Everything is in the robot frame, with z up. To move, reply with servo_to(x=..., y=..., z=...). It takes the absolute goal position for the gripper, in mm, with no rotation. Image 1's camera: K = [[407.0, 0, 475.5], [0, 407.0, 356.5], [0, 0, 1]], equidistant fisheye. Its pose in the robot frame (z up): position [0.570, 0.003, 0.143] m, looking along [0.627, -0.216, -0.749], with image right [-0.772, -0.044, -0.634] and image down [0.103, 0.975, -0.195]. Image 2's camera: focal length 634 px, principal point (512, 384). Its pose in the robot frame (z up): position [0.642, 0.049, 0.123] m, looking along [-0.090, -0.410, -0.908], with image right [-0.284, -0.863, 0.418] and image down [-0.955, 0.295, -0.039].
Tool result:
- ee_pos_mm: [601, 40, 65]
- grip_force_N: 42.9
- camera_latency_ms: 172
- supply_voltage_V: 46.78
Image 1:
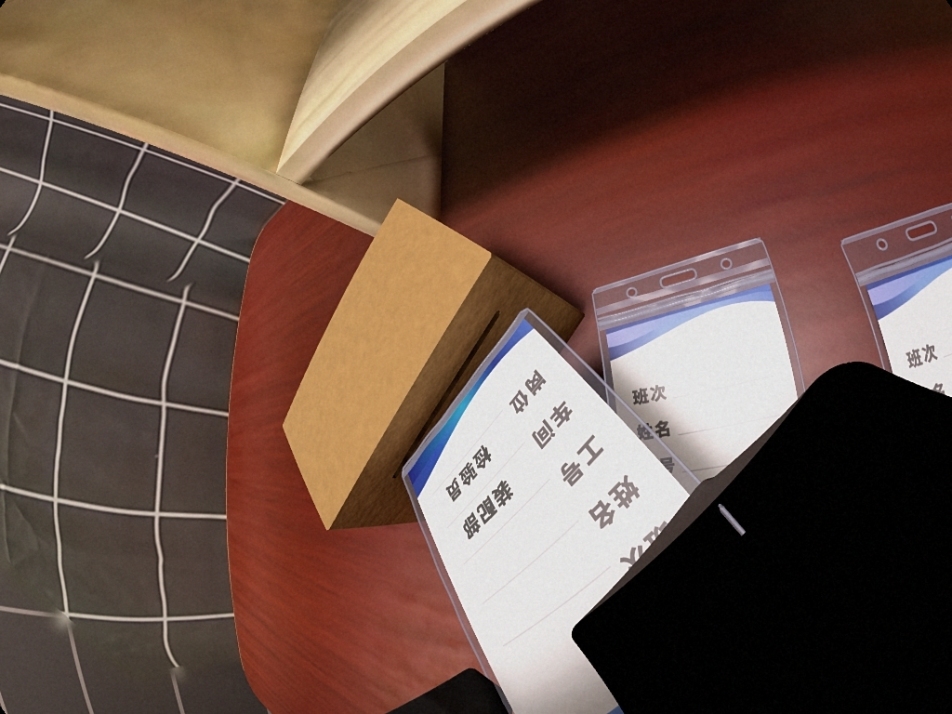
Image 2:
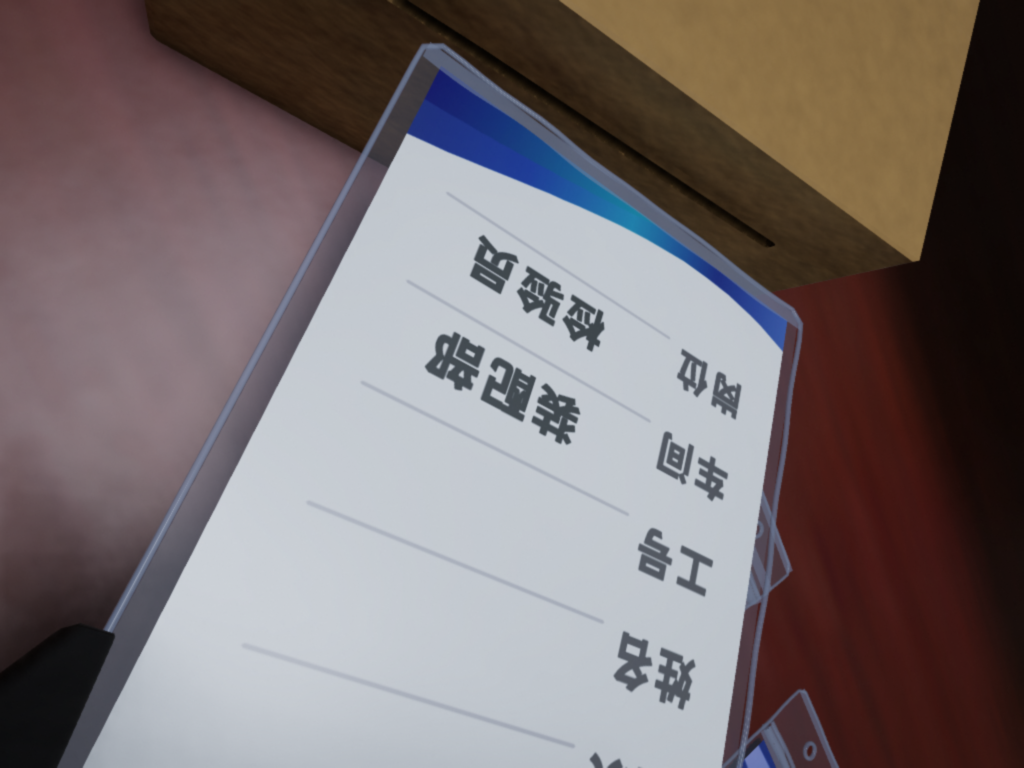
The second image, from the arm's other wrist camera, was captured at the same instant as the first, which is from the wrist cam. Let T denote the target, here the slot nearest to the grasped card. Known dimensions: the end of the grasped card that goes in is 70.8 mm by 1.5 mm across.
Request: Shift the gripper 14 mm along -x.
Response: servo_to(x=587, y=40, z=65)
